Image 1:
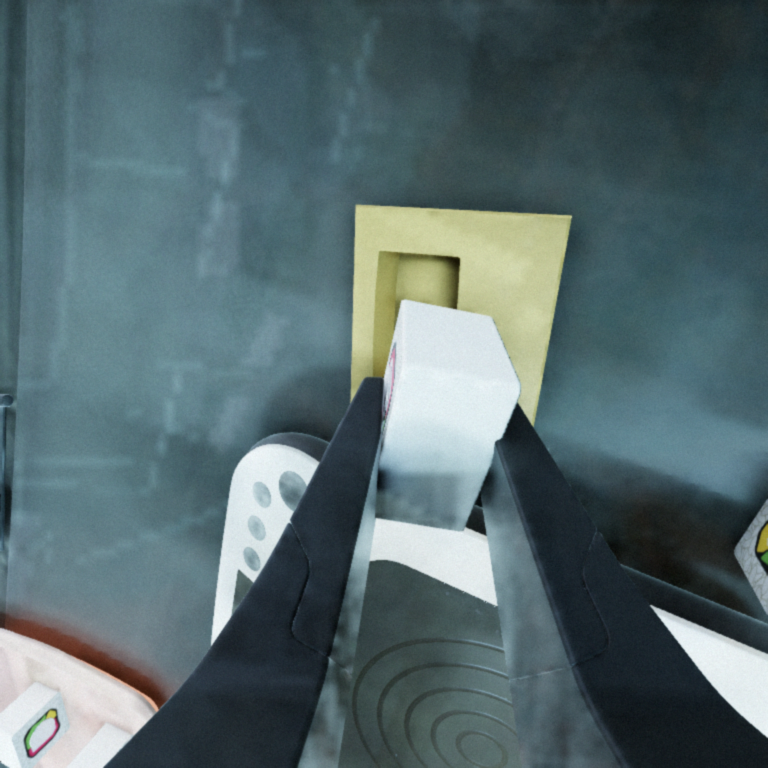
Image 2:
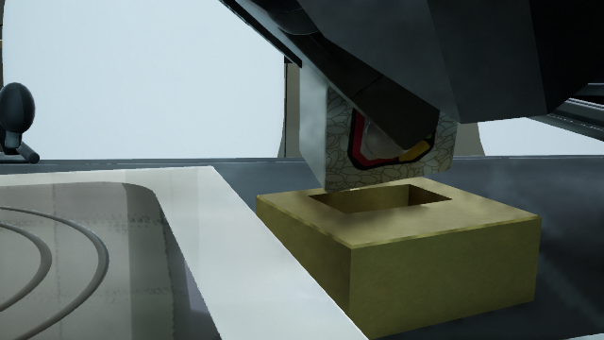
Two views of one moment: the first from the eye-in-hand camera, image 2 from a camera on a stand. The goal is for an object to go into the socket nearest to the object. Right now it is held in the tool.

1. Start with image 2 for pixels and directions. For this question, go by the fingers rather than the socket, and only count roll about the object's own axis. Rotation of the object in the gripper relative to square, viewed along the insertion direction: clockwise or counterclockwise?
Clockwise
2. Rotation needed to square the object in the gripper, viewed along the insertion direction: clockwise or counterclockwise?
Counterclockwise
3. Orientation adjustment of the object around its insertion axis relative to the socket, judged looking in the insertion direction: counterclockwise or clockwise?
counterclockwise
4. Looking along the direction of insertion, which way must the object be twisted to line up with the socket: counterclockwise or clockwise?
counterclockwise
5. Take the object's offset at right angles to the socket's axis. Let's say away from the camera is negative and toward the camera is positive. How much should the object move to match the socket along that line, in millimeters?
-10.9 mm
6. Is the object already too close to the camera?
Yes
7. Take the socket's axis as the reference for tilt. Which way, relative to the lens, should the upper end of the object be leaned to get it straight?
Away from the lens
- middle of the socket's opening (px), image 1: (413, 327)
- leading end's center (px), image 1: (427, 375)
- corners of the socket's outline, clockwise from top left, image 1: (377, 250), (462, 257), (447, 399), (371, 386)
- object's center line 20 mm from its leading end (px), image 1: (432, 425)
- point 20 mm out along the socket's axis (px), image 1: (389, 345)
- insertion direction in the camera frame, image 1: [0.32, -0.32, 0.89]
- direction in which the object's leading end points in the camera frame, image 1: [0.03, -0.52, 0.85]
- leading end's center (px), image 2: (374, 162)
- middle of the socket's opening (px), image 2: (380, 197)
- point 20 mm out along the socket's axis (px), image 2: (383, 129)
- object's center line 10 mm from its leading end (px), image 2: (376, 130)
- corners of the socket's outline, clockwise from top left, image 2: (306, 195), (408, 183), (454, 199), (346, 214)
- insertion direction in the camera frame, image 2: [-0.02, 0.98, 0.21]
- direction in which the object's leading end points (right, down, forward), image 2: [0.00, 0.84, 0.54]
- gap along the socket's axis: 12.4 mm
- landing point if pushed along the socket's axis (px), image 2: (372, 207)
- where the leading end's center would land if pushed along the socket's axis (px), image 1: (438, 361)
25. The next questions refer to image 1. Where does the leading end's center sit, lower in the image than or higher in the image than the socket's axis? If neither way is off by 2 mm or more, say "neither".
lower
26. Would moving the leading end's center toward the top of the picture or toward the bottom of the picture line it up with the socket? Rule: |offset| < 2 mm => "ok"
up
